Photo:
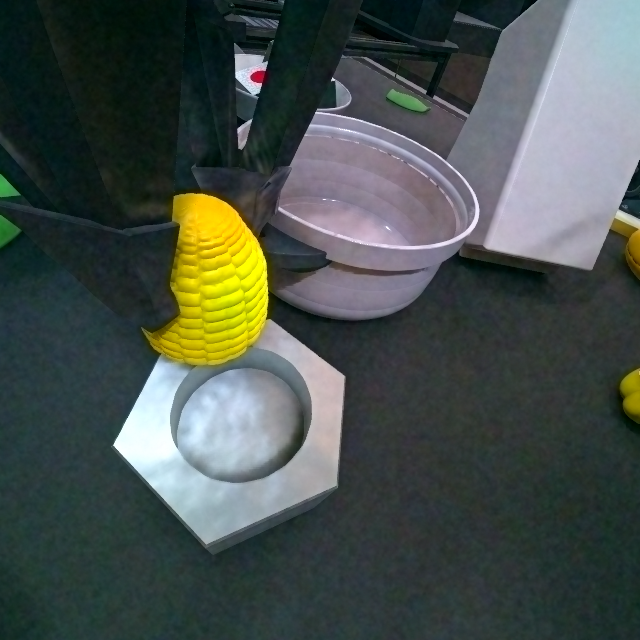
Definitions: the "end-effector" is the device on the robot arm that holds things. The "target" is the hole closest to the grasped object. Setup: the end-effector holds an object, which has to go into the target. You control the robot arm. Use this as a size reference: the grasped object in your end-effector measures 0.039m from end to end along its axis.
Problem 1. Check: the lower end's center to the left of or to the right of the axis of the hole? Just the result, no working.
Left
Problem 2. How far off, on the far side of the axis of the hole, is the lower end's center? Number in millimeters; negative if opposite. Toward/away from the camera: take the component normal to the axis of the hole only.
29.5
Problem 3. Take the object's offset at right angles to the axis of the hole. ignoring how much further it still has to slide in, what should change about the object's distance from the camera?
make it closer
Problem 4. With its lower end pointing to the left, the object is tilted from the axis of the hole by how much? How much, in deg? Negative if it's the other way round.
0.5
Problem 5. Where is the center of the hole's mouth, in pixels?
(245, 405)
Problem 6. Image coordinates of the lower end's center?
(208, 315)
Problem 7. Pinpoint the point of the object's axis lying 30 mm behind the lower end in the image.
(201, 238)
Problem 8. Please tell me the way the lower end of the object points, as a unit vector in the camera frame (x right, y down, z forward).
[-0.22, 0.61, 0.76]
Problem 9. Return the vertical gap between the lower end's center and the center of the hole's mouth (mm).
3.9 mm
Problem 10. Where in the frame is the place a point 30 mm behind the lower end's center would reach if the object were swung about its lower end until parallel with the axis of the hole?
(200, 238)
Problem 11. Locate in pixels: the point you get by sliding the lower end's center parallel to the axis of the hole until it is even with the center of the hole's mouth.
(208, 322)
